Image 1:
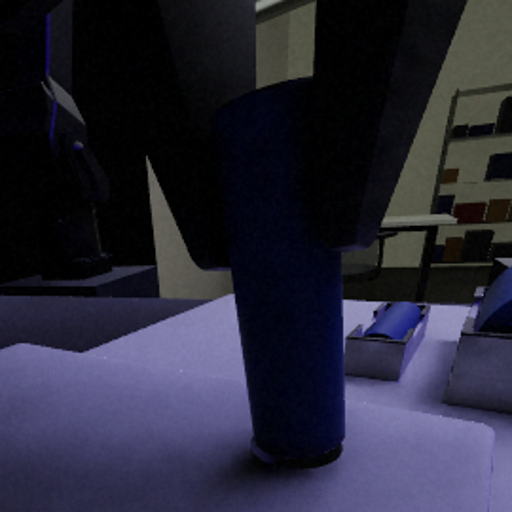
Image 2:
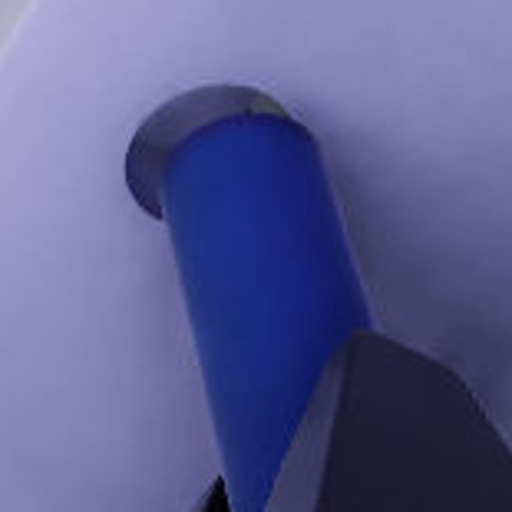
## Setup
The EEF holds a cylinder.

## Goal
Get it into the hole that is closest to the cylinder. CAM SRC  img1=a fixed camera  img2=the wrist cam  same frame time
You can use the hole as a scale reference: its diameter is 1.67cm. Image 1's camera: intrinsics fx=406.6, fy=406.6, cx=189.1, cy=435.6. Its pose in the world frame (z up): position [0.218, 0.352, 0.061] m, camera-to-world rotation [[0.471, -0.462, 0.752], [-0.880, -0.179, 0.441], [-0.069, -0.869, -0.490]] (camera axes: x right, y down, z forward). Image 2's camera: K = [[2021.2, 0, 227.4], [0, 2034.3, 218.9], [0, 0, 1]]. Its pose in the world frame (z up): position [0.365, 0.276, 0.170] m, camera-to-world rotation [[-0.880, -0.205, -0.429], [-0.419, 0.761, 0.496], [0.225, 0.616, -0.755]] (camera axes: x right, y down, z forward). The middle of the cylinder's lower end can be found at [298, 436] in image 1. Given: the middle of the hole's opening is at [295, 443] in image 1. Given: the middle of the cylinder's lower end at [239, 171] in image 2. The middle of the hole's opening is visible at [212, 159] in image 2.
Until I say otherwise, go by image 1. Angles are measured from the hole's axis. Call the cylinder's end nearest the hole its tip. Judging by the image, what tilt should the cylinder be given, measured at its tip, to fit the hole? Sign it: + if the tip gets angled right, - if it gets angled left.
-8°

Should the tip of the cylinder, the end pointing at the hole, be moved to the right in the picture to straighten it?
No

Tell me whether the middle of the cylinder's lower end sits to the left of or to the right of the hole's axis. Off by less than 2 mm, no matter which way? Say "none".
none

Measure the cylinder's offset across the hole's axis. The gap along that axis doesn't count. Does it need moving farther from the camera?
Yes.

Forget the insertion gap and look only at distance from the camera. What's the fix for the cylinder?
Move it away from the camera.

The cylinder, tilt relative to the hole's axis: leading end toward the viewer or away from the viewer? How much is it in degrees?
toward, 1°
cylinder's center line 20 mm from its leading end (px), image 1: [289, 328]
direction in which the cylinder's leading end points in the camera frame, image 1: [0.19, 0.88, 0.44]
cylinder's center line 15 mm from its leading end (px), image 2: [271, 288]
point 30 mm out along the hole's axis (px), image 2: [289, 371]
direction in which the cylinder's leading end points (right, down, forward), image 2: [-0.18, -0.71, 0.68]
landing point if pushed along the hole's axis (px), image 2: [233, 155]
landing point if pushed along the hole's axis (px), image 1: [297, 449]
